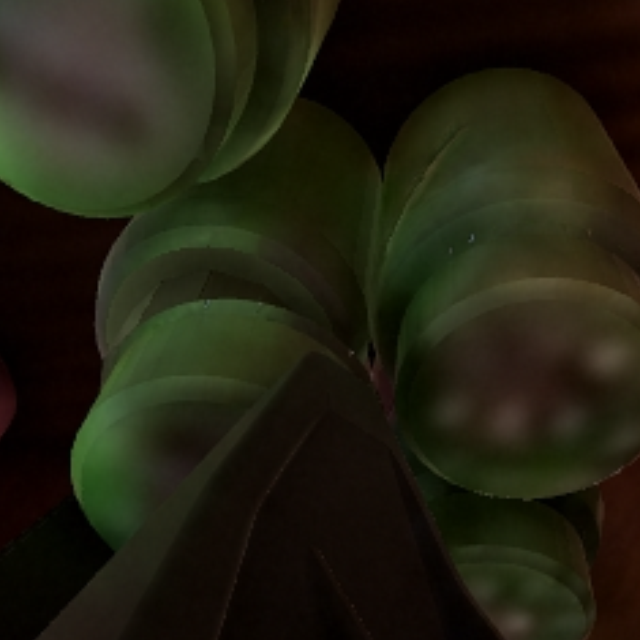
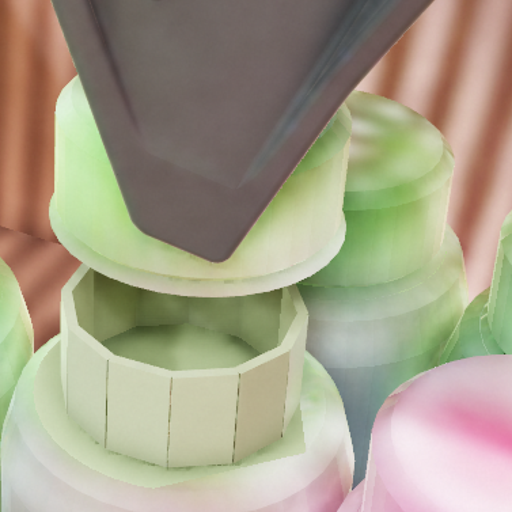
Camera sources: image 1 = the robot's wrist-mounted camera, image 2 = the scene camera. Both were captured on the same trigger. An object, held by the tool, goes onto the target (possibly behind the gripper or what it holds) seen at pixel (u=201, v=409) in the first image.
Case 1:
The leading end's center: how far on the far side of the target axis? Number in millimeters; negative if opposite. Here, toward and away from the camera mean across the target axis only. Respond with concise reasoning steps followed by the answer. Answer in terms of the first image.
The first image: leading end at (243, 424), target at (201, 409)
The second image: leading end at (196, 212), target at (183, 302)
Let g be the gap along the axis, d the offset away from the first image's camera, and s the offset to the right in the first image
s ≈ 6.4 mm
In the first image it looks -0.1 mm out along the axis: 0.65 g + 0.76 d - 0.03 s = -0.1
In the second image it looks 11.9 mm out along the axis: 0.82 g - 0.46 d + 0.35 s = 11.9
Solving: g = 8.0 mm, d = -6.7 mm
Answer: -6.7

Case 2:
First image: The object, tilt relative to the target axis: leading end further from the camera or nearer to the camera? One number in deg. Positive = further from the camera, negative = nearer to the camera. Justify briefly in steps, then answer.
If it were straight, the object would be seen about 40° from end-on
It's seen about 40° from end-on
Its back end leans 40 - 40 = 0°
Answer: 0

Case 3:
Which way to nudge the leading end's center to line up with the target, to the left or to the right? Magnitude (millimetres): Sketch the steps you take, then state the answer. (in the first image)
Leading end at (243, 424), target at (201, 409)
Gap along the axis ≈ 8.0 mm
Pushed straight on, it lands at (253, 390)
Its miss has a component of 43.4 px to the right
Scale that way ≈ 6.75 px/mm
Offset = 43.4 / 6.75 = 6.4 mm
Answer: left, 6.4 mm

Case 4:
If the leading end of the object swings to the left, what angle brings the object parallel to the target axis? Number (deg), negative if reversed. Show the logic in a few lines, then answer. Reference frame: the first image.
Leading end at (243, 424)
10 mm back along its center line: (229, 472)
If it were straight, that would be at (228, 472)
The difference has a component of 0.6 px to the right
At about 7.82 px/mm, that's 0.6 / 7.82 = 0.1 mm
Its back end leans asin(0.1 / 10) = 1° that way, so its leading end points to the left
Answer: -1

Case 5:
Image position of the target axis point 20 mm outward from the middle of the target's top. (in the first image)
(165, 501)

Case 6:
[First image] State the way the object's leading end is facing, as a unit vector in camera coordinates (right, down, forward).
[0.12, -0.63, 0.76]

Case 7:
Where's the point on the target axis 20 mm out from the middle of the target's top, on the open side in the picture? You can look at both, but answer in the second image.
(190, 168)

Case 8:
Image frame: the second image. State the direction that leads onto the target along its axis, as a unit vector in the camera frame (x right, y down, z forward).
[0.00, 0.88, 0.47]

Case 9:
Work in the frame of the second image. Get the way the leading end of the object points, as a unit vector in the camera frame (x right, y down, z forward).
[0.00, 0.88, 0.47]

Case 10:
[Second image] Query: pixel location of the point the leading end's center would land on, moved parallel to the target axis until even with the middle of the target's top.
(193, 263)

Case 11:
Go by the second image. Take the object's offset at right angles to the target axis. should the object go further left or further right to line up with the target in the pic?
further left

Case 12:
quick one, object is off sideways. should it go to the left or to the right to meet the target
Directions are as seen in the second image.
to the left

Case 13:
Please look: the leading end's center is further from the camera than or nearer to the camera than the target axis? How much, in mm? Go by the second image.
further, 9.2 mm

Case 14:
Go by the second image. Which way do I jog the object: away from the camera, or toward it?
toward
